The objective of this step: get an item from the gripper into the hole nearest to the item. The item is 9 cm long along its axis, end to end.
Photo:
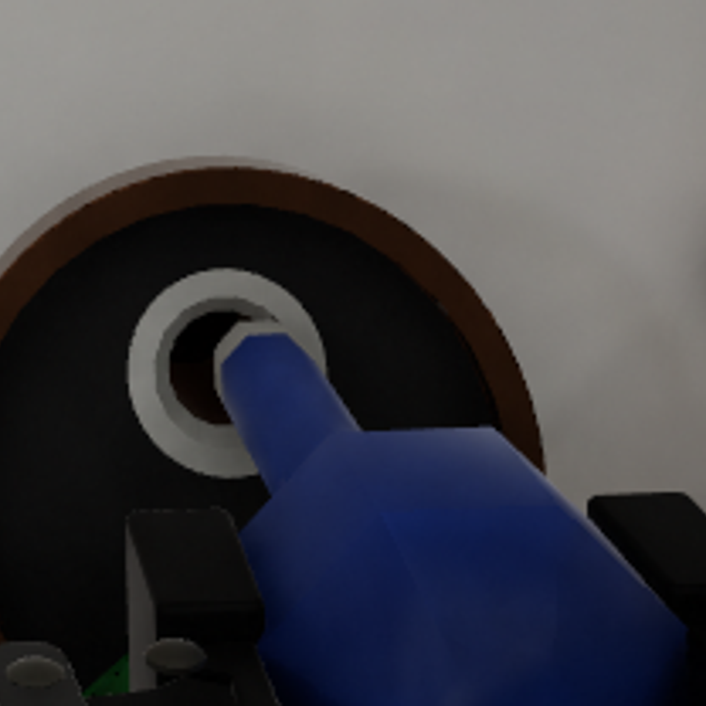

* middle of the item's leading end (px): (255, 359)
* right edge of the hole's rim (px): (295, 372)
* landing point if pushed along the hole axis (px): (253, 356)
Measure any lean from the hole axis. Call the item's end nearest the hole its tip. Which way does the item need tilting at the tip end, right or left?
Right
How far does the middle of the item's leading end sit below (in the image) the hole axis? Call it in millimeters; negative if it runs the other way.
-1.7
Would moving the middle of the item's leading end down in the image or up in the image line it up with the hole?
down
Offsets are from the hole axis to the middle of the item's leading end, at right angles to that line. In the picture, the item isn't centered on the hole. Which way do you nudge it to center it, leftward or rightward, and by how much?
Leftward, 2.9 mm
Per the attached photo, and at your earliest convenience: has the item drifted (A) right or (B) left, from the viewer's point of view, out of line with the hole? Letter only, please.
A
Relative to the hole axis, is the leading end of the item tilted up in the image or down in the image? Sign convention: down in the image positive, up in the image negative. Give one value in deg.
-7
